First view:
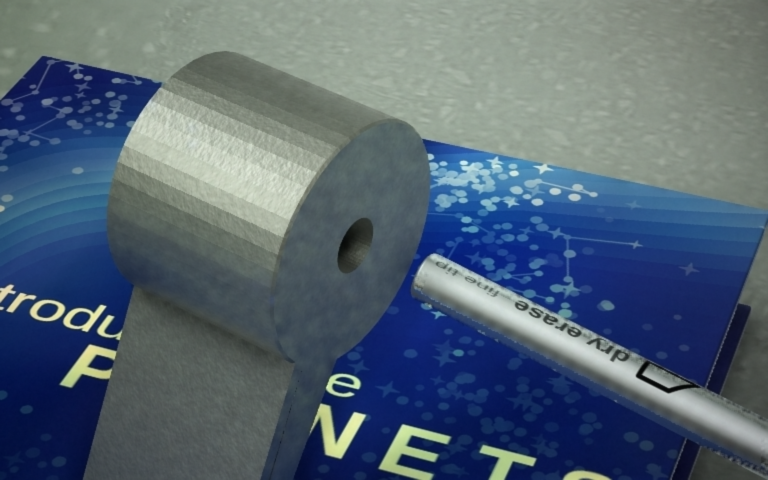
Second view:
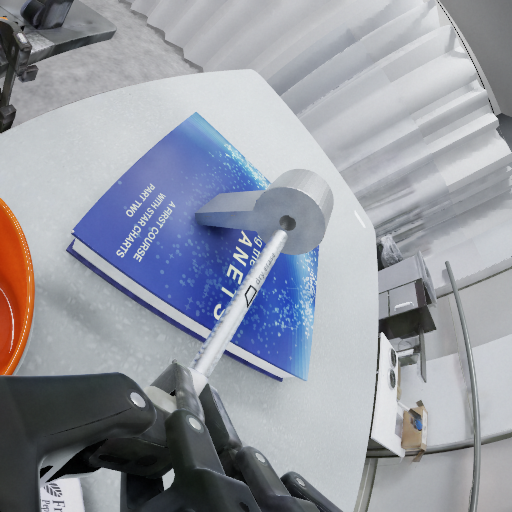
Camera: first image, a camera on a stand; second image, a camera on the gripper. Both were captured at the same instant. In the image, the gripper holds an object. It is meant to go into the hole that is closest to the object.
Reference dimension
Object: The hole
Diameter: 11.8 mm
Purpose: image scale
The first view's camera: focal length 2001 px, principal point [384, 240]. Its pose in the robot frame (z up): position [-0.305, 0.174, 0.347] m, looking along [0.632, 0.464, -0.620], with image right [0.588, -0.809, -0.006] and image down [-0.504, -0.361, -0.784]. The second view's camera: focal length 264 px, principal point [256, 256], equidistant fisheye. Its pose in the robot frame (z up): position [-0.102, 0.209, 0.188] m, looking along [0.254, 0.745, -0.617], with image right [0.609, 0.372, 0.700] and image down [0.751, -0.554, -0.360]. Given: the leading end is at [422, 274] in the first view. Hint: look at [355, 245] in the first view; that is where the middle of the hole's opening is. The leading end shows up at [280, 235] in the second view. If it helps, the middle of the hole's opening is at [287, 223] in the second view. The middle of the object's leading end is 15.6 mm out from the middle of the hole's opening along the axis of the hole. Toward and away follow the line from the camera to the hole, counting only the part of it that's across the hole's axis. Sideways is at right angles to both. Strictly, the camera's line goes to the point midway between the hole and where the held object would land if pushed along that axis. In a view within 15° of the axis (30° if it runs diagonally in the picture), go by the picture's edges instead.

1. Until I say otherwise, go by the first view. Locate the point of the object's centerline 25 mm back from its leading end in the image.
[534, 331]

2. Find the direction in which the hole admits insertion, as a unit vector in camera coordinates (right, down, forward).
[-0.81, -0.36, 0.46]

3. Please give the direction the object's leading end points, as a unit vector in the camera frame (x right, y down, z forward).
[-0.84, -0.42, 0.33]

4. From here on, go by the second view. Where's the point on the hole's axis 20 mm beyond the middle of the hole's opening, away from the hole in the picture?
[278, 237]

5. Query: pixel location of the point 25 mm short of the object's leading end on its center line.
[265, 261]

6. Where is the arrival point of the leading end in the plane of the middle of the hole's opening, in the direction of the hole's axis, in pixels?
[287, 223]

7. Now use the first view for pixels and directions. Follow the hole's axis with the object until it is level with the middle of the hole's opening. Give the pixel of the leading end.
[357, 245]

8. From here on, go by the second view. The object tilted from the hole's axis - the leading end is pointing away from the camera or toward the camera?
toward

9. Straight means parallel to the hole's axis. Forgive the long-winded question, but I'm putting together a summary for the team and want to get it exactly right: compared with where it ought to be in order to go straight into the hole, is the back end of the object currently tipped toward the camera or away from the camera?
Away

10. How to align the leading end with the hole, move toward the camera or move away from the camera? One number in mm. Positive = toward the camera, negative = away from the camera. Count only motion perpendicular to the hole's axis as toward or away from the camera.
+0.6
